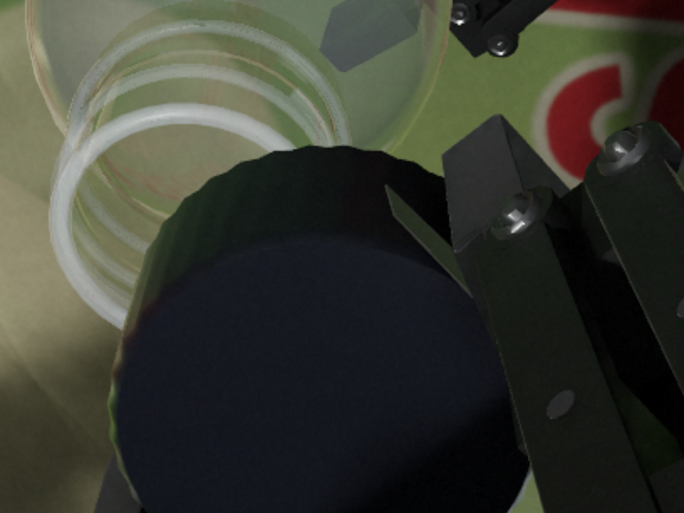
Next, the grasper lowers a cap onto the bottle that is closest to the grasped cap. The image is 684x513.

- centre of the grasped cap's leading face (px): (329, 324)
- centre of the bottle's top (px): (189, 236)
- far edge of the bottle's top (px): (175, 352)
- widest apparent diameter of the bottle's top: 285 px
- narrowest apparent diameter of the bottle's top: 237 px
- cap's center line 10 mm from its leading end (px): (327, 380)
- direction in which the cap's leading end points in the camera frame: [0.02, -0.34, 0.94]
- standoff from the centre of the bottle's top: 22.2 mm
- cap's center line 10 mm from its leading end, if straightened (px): (325, 386)
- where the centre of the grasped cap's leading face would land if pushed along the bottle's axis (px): (336, 208)
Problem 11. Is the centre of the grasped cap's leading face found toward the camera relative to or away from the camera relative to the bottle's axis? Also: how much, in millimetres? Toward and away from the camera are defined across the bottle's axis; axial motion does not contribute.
6.6 mm toward
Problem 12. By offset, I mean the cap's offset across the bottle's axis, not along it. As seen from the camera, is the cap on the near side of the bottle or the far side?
near
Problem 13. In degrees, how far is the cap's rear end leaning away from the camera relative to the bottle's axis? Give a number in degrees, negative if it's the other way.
-5
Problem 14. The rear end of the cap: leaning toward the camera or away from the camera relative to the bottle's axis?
toward
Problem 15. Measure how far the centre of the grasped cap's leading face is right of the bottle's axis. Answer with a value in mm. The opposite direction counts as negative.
+16.4
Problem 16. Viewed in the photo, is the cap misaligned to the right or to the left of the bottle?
Right
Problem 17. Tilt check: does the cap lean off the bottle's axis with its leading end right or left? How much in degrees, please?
1° left
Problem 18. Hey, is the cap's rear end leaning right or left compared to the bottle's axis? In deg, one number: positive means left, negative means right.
-1
